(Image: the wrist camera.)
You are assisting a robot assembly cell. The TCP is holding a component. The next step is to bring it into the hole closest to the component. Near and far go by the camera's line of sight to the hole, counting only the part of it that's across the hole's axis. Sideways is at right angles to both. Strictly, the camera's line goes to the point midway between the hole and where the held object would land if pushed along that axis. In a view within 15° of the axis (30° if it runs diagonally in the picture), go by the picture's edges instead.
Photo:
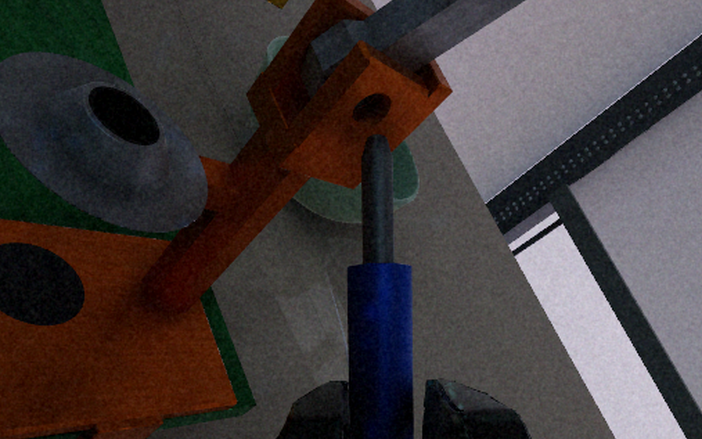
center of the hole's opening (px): (370, 111)
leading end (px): (376, 137)
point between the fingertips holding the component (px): (377, 388)
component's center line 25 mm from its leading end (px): (378, 271)
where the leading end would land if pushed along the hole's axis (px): (370, 124)
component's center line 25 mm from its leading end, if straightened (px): (431, 249)
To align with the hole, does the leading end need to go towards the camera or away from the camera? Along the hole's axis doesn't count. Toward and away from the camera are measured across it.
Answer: towards
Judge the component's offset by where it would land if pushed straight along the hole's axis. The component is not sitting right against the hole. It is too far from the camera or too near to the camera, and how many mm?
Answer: Too far from the camera, by 3.6 mm.
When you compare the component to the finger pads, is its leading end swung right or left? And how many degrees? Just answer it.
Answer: 0°
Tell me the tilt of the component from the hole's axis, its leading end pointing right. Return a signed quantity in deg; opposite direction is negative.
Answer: 25
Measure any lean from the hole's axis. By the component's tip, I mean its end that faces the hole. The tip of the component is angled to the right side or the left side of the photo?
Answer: It is angled to the right side.
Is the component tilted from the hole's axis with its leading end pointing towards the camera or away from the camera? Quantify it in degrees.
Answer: 9° towards
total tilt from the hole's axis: 26°
